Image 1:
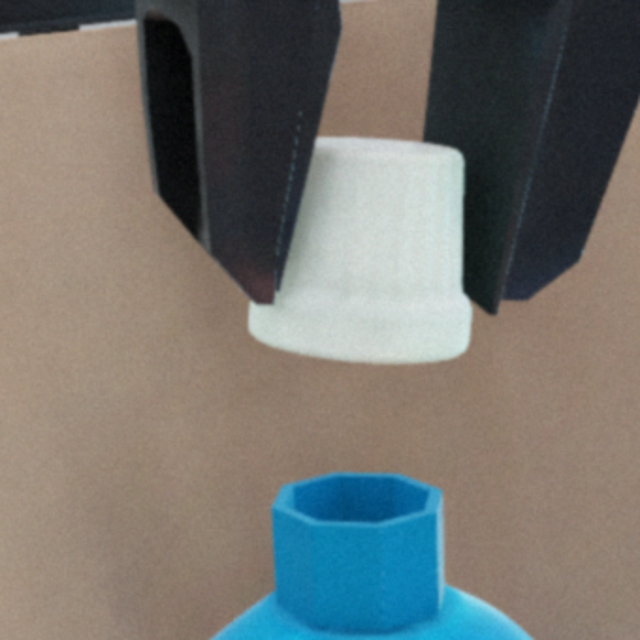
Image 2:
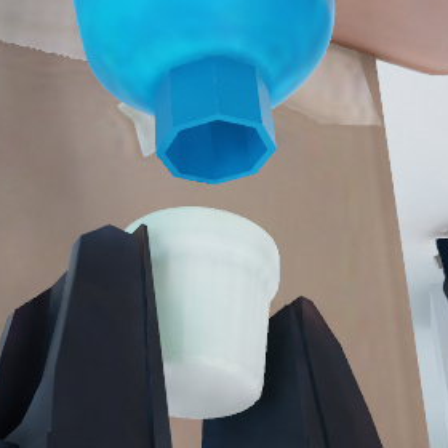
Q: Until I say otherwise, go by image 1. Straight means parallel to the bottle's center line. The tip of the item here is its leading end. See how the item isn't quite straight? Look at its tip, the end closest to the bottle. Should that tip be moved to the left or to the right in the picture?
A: Right
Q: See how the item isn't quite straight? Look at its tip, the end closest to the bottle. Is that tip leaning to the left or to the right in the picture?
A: Left
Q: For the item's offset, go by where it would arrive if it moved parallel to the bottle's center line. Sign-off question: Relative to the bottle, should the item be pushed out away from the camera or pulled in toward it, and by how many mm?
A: In toward the camera, 4.6 mm
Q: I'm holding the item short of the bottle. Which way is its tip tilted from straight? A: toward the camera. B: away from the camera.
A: A
